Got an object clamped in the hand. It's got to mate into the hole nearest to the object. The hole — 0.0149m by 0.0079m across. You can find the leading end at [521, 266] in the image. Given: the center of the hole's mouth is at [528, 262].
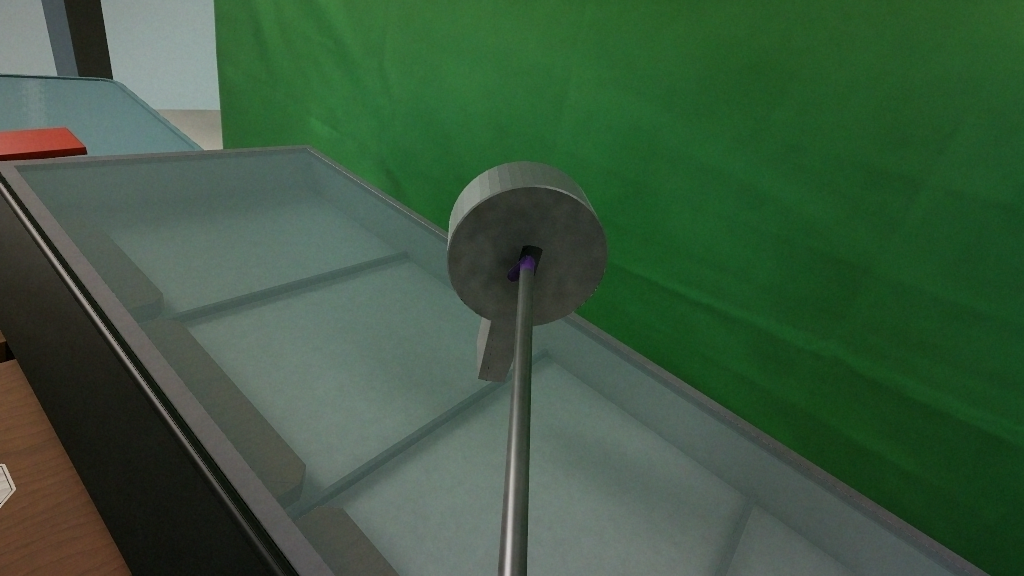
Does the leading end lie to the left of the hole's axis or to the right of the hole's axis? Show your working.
Leading end at [521, 266], hole at [528, 262]
Gap along the axis ≈ 2.2 mm
Pushed straight in, it lands at [520, 263]
Its miss has a component of 7.8 px to the left
Scale that way ≈ 2.6 px/mm
Offset = 7.8 / 2.6 = 3.0 mm
Answer: Left

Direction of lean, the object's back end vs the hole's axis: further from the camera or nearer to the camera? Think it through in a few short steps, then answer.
Leading end at [521, 266]
50 mm back along its center line: [515, 348]
If it were straight, that would be at [537, 350]
The difference has a component of 5.5 px nearer to the camera
At about 2.64 px/mm, that's 5.5 / 2.64 = 2.1 mm
Its back end leans asin(2.1 / 50) = 2° that way, so its leading end points further from the camera
Answer: Nearer

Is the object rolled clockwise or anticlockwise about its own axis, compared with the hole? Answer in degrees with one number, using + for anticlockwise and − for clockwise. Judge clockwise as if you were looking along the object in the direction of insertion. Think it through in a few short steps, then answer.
Across its leading end, its midline runs from [516, 262] to [525, 270]
Matched to the hole, that would run from [514, 264] to [527, 267]
So it's rolled about 29° clockwise
Answer: -29

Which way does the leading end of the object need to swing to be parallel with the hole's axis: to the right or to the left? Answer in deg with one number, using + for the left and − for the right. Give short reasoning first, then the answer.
Leading end at [521, 266]
50 mm back along its center line: [515, 348]
If it were straight, that would be at [537, 350]
The difference has a component of 21.0 px to the left
At about 3.41 px/mm, that's 21.0 / 3.41 = 6.2 mm
Its back end leans asin(6.2 / 50) = 7° that way, so its leading end points to the right
Answer: +7
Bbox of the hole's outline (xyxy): [515, 245, 542, 279]
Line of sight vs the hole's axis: 30 degrees
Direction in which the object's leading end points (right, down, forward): [0.05, -0.52, 0.85]
